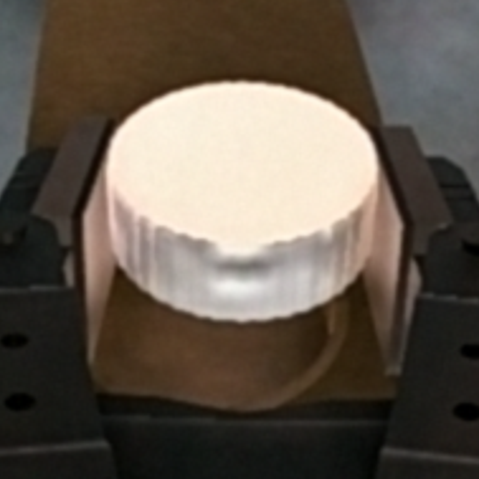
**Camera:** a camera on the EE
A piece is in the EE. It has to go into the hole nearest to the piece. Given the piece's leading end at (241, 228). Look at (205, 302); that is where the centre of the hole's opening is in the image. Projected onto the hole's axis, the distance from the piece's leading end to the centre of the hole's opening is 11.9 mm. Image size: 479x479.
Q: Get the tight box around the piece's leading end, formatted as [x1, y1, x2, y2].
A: [110, 150, 371, 322]

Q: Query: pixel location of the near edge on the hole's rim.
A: (203, 408)

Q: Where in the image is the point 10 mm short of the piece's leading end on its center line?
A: (242, 175)

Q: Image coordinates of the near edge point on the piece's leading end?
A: (242, 322)

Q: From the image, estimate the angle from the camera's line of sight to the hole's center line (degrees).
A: 40°

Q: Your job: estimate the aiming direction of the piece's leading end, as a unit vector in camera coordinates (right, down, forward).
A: [-0.02, 0.89, 0.46]

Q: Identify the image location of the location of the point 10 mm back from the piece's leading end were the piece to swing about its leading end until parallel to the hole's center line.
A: (242, 179)

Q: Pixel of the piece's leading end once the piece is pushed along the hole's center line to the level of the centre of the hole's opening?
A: (240, 280)

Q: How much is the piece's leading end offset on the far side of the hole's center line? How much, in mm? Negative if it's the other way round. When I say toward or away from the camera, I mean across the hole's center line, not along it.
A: 4.7

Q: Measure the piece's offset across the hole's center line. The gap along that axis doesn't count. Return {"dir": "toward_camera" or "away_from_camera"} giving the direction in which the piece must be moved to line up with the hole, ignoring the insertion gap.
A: {"dir": "toward_camera"}

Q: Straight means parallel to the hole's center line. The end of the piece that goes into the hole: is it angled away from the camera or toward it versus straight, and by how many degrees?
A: Toward the camera, 5°

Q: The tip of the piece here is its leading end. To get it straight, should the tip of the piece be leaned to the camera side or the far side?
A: Lean it 5° to the far side.
